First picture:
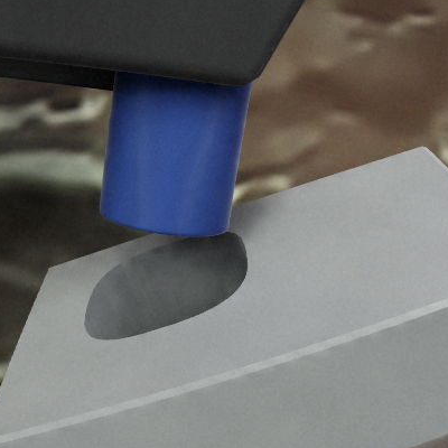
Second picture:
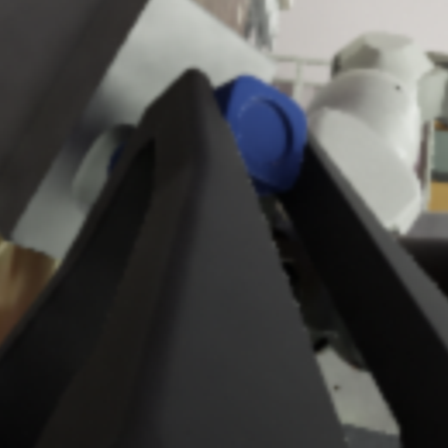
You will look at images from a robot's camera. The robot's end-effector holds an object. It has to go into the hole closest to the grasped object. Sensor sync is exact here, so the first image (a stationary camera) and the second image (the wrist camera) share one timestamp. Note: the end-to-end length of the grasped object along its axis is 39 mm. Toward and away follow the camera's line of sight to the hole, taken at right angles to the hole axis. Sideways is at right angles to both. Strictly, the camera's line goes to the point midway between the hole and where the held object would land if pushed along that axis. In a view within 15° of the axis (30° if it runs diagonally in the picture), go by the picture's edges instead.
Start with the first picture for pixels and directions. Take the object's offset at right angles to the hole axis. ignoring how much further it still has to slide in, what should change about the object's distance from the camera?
make it closer
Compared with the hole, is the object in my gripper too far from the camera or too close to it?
It's too far from the camera.
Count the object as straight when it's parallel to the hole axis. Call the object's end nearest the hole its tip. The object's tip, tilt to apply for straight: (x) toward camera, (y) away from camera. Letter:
y
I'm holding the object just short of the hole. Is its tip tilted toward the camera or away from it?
Toward the camera.
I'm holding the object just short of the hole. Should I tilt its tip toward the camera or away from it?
Away from the camera.
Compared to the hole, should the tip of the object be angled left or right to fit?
Right.
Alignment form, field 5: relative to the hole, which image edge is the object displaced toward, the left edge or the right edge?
Right edge
